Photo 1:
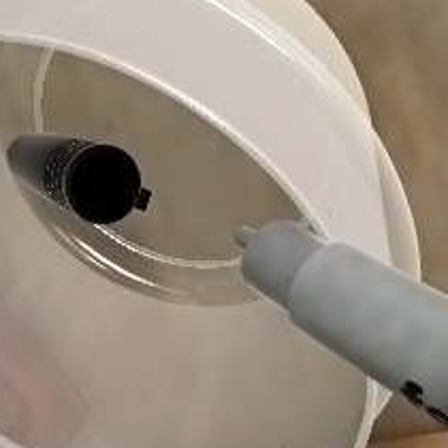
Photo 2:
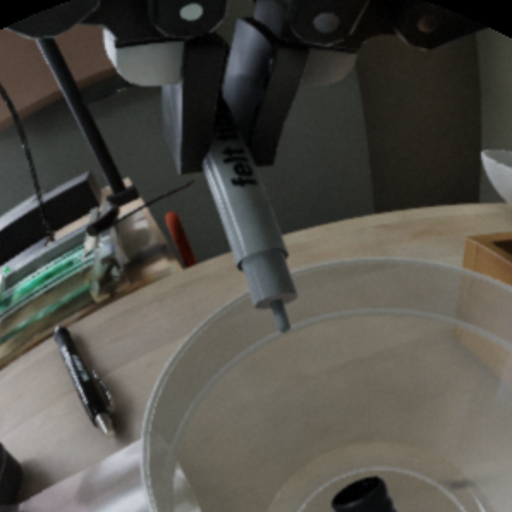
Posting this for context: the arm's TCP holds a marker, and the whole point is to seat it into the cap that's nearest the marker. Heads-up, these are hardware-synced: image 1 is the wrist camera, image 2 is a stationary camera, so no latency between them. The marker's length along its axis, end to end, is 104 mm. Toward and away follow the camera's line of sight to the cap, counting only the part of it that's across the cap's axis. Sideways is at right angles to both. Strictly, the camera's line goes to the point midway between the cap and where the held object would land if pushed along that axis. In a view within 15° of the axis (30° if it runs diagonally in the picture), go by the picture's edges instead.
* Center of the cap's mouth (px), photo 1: (104, 185)
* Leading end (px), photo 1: (238, 233)
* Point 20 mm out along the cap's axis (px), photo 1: (154, 203)
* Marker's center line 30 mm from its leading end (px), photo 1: (413, 340)
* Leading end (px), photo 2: (285, 332)
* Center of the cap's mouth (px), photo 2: (356, 490)
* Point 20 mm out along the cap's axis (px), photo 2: (311, 404)
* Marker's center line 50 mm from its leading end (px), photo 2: (223, 152)
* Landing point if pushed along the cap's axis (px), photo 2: (365, 479)
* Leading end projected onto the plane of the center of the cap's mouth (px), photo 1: (133, 197)

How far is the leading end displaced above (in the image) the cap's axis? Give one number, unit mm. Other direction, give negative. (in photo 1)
-0.2

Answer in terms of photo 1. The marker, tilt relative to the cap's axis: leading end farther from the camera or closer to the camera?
Closer

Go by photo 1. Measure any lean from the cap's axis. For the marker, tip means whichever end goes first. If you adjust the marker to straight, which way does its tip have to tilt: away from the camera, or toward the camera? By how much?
Away from the camera, 12 degrees

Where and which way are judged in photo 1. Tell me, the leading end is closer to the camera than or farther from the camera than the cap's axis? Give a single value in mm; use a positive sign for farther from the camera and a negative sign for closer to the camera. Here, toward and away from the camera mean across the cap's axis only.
5.1
